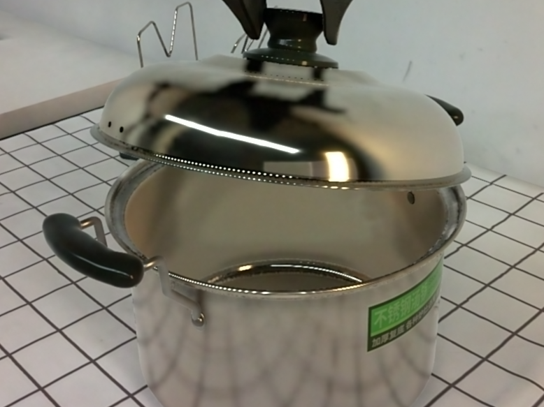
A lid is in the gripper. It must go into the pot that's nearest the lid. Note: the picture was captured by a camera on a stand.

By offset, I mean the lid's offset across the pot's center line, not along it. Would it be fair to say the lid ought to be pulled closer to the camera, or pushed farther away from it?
pushed

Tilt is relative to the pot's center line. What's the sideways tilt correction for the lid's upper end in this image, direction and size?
Left, 7°

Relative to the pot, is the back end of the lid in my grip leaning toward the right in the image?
Yes

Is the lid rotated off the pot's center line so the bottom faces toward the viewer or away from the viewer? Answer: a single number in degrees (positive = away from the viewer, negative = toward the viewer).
-15

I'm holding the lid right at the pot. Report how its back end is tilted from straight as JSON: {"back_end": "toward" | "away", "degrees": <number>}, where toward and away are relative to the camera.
{"back_end": "away", "degrees": 15}
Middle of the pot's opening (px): [284, 189]
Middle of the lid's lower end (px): [281, 147]
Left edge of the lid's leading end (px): [95, 126]
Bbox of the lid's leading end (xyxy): [90, 117, 470, 192]
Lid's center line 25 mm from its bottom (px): [285, 104]
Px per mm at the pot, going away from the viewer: 0.7
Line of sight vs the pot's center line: 63°
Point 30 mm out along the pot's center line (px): [284, 146]
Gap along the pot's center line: 42.0 mm
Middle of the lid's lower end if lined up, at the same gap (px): [284, 128]
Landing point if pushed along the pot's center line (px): [281, 210]
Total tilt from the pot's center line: 17°
